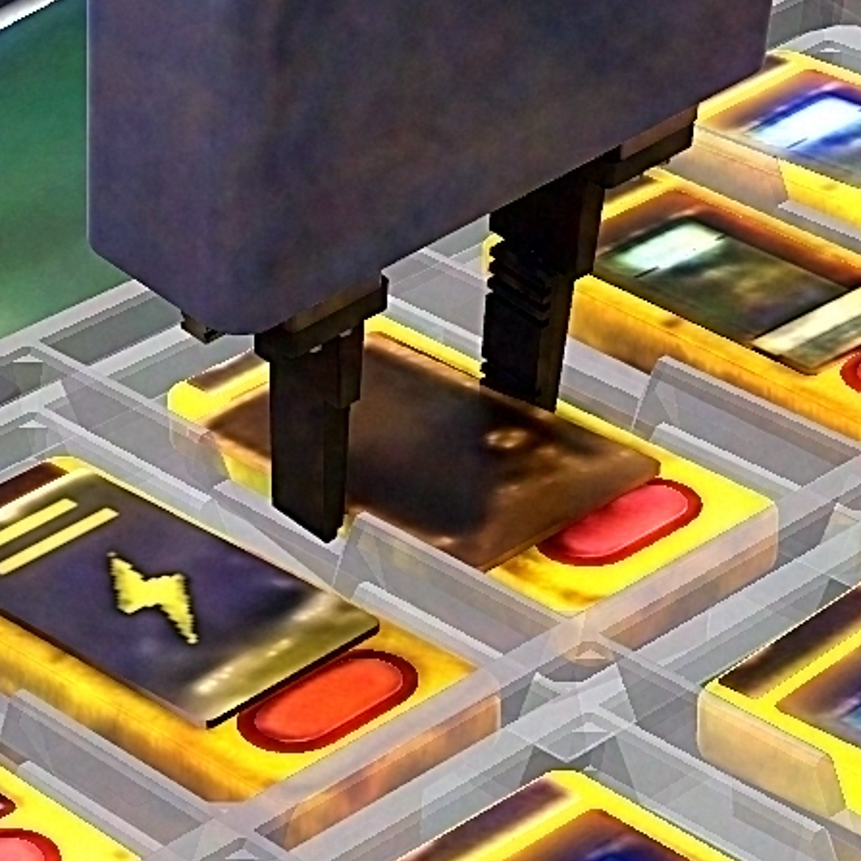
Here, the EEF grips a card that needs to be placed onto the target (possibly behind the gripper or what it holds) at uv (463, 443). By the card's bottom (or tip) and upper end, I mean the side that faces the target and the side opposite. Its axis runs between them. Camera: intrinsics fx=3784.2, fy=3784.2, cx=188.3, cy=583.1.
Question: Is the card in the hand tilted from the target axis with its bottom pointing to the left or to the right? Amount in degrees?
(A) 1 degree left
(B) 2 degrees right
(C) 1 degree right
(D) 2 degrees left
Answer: B
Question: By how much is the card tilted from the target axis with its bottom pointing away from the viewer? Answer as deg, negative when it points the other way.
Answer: 0
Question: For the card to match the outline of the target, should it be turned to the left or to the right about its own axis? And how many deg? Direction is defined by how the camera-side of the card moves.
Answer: 0 degrees
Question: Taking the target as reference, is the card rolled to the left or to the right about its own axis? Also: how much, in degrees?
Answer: 0 degrees
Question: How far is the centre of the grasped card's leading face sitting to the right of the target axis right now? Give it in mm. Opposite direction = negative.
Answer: -9.1
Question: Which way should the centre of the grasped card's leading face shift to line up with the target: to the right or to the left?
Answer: Right
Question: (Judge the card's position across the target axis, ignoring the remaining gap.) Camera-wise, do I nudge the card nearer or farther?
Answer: farther
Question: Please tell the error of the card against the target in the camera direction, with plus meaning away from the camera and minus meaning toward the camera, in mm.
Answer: -12.4 mm
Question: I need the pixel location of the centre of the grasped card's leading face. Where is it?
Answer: (419, 452)
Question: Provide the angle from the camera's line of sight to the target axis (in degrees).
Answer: 60
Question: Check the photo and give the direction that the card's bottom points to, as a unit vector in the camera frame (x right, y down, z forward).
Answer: [0.07, 0.85, 0.53]
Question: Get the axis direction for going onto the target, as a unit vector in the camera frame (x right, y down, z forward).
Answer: [0.05, 0.84, 0.53]
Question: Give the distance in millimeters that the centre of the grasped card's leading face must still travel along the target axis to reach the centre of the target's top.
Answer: 5.3 mm
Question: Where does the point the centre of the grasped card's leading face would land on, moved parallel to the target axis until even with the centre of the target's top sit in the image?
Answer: (420, 474)
